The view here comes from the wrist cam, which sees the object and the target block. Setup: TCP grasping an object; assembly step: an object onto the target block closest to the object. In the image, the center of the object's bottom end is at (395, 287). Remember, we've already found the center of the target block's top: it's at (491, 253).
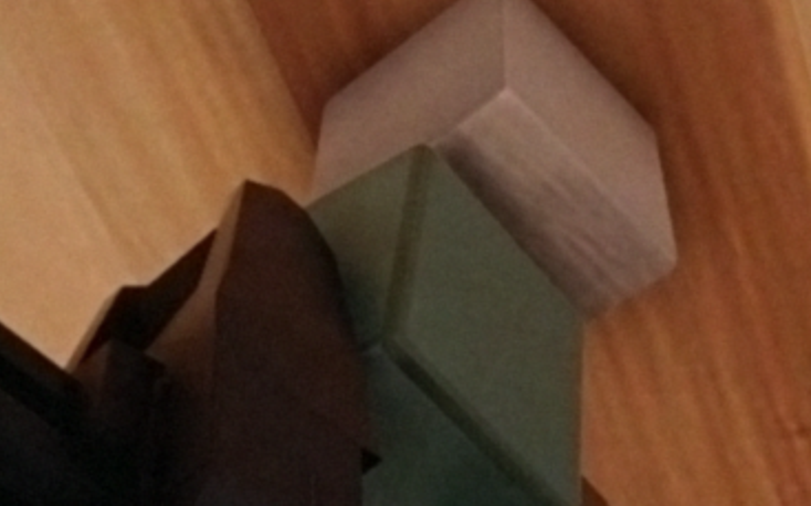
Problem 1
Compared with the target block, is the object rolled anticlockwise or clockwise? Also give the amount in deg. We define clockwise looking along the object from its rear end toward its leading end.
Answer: 5° clockwise
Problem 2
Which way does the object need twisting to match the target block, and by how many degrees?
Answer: Counterclockwise, 5°
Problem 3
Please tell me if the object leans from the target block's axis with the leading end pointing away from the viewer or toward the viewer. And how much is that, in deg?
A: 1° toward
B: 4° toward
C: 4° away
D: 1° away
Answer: B
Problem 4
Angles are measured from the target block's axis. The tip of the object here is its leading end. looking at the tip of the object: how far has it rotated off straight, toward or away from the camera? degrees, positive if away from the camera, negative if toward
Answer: -4°
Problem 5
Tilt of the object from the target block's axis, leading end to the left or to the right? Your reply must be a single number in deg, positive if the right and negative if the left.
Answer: +4
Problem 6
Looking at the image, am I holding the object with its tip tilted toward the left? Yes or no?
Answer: No
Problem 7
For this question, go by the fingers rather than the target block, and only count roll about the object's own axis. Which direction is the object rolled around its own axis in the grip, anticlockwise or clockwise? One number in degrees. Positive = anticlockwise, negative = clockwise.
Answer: -5
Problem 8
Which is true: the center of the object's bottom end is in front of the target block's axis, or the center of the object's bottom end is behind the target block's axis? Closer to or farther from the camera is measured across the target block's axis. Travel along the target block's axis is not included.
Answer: in front
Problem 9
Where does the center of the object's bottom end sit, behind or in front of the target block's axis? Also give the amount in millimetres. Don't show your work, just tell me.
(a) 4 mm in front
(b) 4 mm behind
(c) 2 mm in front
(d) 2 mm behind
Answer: c
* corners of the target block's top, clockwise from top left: (300, 238), (506, 88), (682, 269), (478, 397)
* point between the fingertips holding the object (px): (358, 386)
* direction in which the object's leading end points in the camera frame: [0.11, -0.62, 0.78]
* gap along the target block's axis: 9 mm
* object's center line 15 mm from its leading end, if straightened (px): (389, 382)
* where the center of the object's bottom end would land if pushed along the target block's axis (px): (398, 238)
